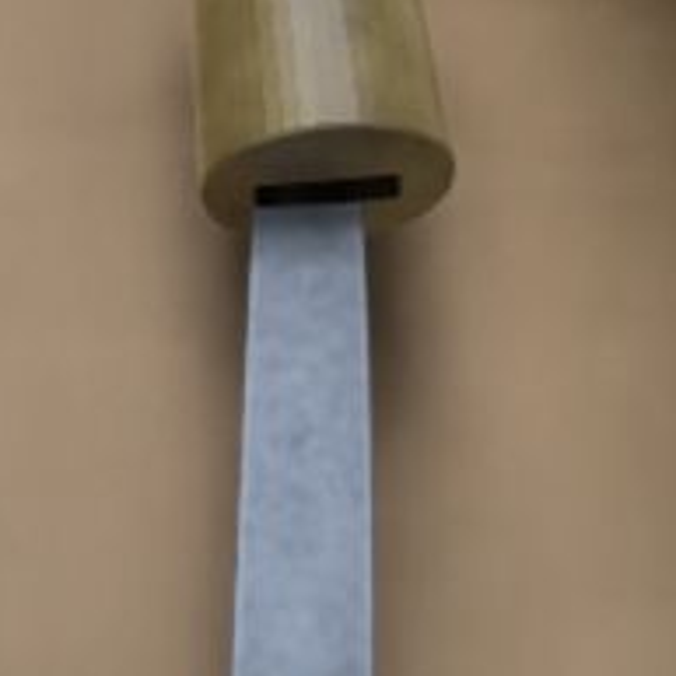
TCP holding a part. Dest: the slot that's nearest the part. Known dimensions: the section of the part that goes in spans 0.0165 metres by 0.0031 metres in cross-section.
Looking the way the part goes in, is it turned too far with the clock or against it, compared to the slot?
Against it
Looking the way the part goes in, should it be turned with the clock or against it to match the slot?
With it
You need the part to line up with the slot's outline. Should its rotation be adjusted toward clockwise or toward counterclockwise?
It should be adjusted toward clockwise.
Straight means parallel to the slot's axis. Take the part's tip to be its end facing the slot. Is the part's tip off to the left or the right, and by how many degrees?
The right, 5°
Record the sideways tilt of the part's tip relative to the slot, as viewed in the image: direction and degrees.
Right, 5°
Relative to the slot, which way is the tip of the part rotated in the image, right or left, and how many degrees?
Right, 5 degrees
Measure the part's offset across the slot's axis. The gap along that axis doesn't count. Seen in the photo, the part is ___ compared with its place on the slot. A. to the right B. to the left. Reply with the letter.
B
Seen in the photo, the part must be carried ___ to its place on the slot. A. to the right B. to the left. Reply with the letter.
A
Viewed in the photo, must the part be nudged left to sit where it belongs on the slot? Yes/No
No
